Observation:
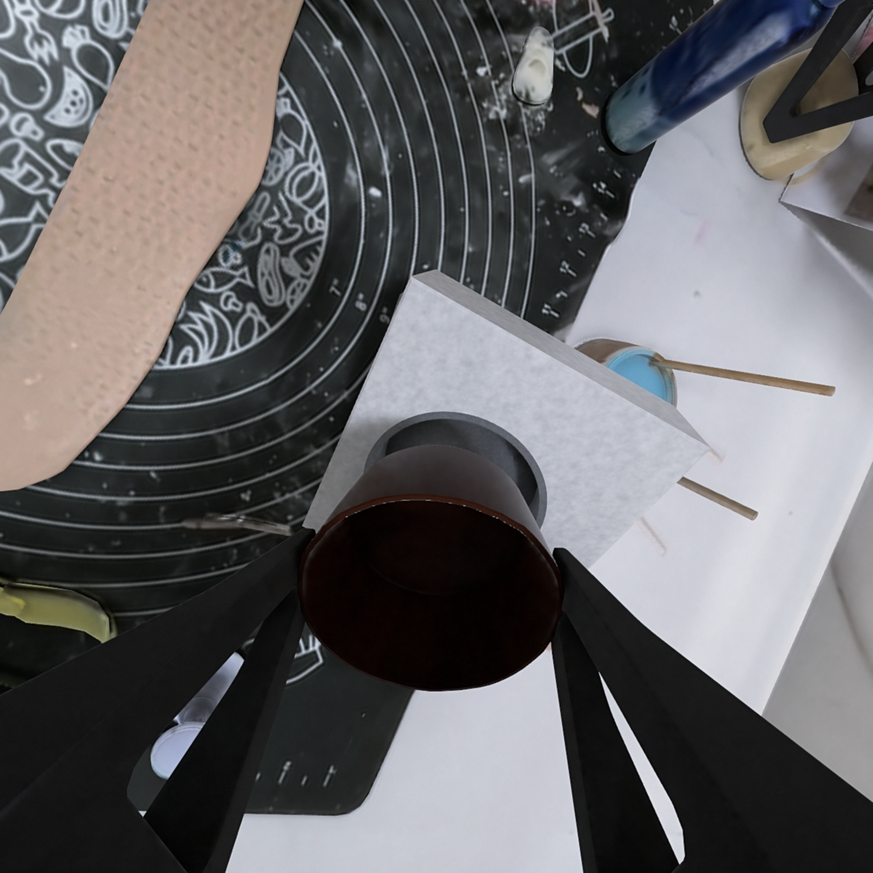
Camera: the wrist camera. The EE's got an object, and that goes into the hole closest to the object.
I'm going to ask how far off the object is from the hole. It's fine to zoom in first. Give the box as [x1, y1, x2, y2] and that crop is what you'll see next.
[330, 350, 670, 690]
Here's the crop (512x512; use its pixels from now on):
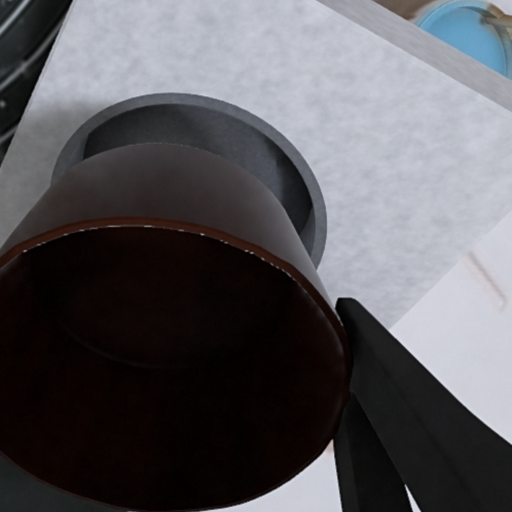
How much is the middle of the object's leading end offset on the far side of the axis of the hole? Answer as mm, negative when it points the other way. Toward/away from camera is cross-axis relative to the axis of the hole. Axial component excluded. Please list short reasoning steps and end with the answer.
Leading end at (160, 261), hole at (182, 222)
Gap along the axis ≈ 20.2 mm
Pushed straight in, it lands at (178, 208)
Its miss has a component of 12.3 px towards the camera
Scale that way ≈ 3.5 px/mm
Offset = 12.3 / 3.5 = 3.5 mm
So: -3.5
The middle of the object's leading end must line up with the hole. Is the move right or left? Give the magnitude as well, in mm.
Right, 1.8 mm
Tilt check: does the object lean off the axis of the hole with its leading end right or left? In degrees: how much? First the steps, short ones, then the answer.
Leading end at (160, 261)
30 mm back along its center line: (148, 377)
If it were straight, that would be at (122, 374)
The difference has a component of 25.3 px right
At about 6.22 px/mm, that's 25.3 / 6.22 = 4.1 mm
Its back end leans asin(4.1 / 30) = 8° that way, so its leading end points left
So: Left, 8°
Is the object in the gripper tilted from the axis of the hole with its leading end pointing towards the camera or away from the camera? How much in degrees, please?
Away, 2°
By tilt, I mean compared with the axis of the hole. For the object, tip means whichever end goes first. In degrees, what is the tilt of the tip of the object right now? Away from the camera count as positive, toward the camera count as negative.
+2°
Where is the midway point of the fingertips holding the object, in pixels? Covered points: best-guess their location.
(154, 308)
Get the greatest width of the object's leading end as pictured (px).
272 px
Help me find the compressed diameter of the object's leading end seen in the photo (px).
220 px
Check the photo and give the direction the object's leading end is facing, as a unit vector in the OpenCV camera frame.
[0.07, -0.43, 0.90]
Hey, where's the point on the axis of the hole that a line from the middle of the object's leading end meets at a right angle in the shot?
(165, 276)
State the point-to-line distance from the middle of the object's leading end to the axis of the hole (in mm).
4.0 mm
